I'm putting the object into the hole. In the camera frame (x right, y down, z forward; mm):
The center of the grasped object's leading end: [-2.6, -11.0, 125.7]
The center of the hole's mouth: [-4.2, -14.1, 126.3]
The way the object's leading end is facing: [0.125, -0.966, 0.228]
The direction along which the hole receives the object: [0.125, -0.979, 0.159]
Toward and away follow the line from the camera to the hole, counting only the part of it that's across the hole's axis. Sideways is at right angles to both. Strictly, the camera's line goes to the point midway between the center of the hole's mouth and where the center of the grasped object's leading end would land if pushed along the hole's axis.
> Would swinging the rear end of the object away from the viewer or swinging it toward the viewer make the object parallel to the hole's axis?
away

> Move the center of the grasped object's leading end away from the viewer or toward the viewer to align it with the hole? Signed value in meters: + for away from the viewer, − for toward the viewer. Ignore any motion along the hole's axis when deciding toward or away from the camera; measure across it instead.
0.0002

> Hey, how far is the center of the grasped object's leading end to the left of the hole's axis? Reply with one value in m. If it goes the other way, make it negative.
-0.0019
